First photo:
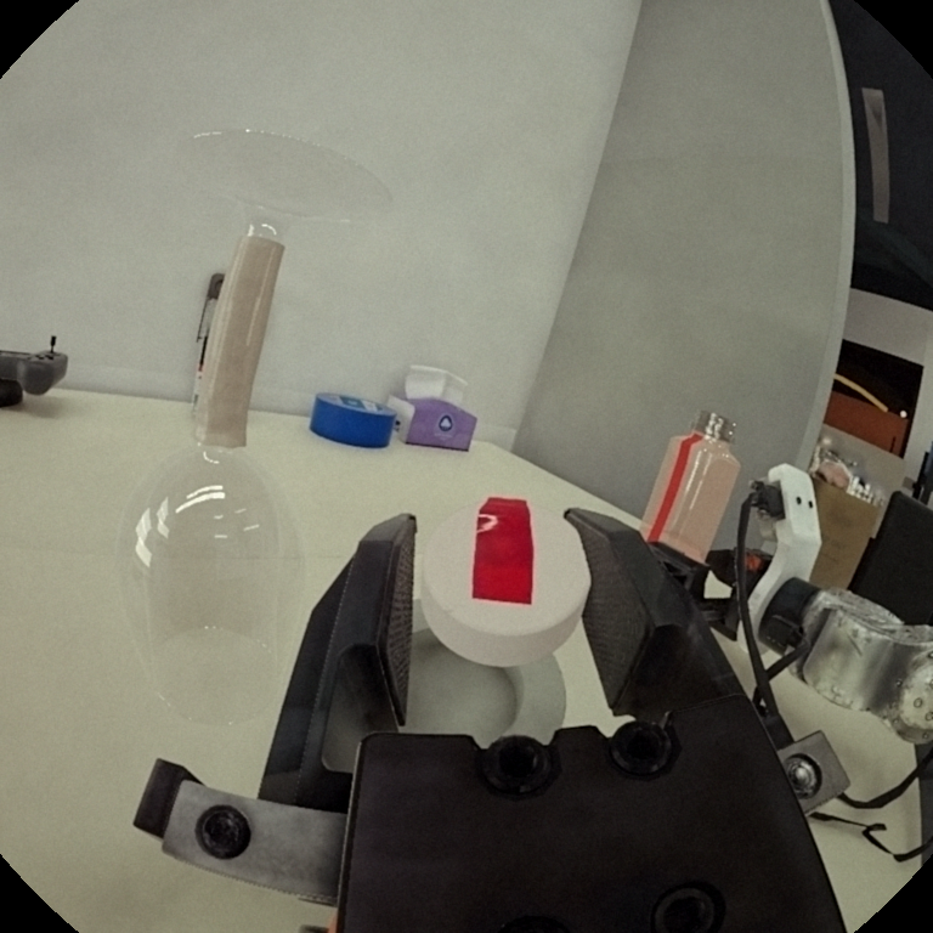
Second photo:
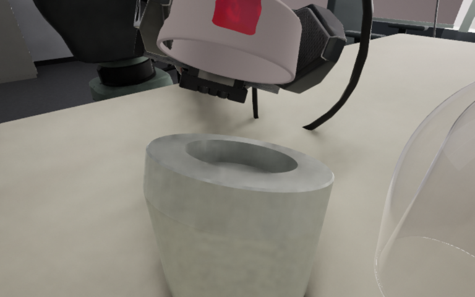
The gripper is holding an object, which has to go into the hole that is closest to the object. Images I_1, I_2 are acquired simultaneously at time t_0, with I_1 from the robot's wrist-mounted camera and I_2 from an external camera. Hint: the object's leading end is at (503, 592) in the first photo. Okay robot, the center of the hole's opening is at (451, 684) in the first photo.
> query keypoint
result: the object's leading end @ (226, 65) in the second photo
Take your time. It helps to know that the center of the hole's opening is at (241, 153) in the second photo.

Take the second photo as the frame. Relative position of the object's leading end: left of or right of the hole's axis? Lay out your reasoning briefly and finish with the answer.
Leading end at (226, 65), hole at (241, 153)
Gap along the axis ≈ 28.8 mm
Pushed straight in, it lands at (213, 158)
Its miss has a component of 26.3 px left
Scale that way ≈ 2.92 px/mm
Offset = 26.3 / 2.92 = 9.0 mm
Final answer: left
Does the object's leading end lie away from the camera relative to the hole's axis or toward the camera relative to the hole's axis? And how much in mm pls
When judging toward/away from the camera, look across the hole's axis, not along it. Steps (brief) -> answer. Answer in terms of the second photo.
The second photo: leading end at (226, 65), hole at (241, 153)
The first photo: leading end at (503, 592), hole at (451, 684)
Let g be the gap along the axis, d the offset away from the second photo's camera, and s the offset to the right in the second photo
s ≈ -9.0 mm
In the second photo it looks 24.8 mm out along the axis: 0.97 g + 0.24 d + 0.01 s = 24.8
In the first photo it looks 24.3 mm out along the axis: 0.46 g - 0.89 d = 24.3
Solving: g = 28.7 mm, d = -12.4 mm
Final answer: toward, 12.4 mm
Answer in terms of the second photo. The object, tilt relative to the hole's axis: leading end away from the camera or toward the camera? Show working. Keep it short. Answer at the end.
If it were straight, the object would be seen about 94° from end-on
It's seen about 102° from end-on
Its rear end leans 102 - 94 = 8° away from the camera, so its leading end points toward the camera
Final answer: toward
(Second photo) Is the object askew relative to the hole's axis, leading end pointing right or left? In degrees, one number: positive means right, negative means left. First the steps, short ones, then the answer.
Leading end at (226, 65)
10 mm back along its center line: (234, 31)
If it were straight, that would be at (231, 29)
The difference has a component of 2.6 px right
At about 3.47 px/mm, that's 2.6 / 3.47 = 0.7 mm
Its rear end leans asin(0.7 / 10) = 4° that way, so its leading end points left
Final answer: -4
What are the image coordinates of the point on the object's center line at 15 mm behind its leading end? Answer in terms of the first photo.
(508, 555)
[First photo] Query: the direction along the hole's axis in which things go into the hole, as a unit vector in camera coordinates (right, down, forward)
[-0.10, 0.84, 0.54]
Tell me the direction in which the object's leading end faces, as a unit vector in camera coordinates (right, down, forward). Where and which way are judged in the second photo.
[-0.22, 0.97, 0.09]
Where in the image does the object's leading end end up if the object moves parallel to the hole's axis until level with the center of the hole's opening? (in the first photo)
(487, 652)
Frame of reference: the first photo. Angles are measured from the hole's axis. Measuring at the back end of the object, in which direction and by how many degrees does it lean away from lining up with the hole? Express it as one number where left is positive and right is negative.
+4°
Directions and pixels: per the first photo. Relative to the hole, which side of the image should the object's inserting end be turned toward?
Left
